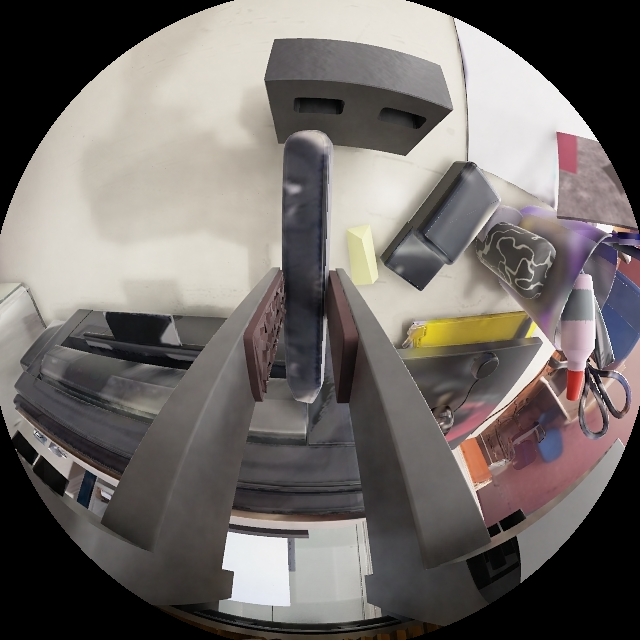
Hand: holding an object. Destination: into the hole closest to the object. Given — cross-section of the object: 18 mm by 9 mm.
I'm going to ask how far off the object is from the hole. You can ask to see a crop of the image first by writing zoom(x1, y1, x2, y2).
zoom(150, 30, 420, 300)
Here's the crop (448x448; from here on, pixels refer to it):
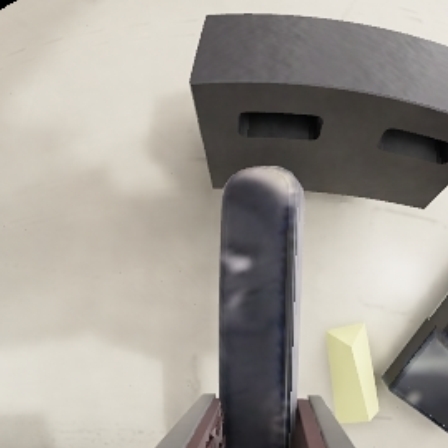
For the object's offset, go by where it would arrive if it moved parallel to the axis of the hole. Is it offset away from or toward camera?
Away
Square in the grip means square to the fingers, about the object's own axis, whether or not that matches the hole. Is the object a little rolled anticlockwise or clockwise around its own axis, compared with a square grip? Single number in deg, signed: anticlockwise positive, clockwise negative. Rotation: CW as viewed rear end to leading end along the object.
15
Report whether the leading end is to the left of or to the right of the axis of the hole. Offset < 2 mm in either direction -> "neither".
Left
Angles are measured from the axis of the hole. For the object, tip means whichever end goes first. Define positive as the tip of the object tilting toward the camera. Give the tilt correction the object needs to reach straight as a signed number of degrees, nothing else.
-12
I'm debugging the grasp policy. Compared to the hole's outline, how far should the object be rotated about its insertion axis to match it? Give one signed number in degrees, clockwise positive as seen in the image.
17°
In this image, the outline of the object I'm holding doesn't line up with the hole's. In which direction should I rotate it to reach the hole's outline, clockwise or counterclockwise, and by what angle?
Clockwise, 17°.
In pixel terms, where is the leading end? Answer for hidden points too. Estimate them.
(264, 170)
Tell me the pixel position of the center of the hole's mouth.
(279, 125)
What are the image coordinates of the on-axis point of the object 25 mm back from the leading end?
(261, 268)
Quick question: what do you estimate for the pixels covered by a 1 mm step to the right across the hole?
4.3
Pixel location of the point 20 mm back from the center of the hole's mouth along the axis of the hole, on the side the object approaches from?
(276, 190)
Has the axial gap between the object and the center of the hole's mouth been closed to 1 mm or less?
No
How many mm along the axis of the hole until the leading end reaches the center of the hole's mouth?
12.3 mm
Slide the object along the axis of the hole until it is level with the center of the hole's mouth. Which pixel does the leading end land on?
(266, 133)
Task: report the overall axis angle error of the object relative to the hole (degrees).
12
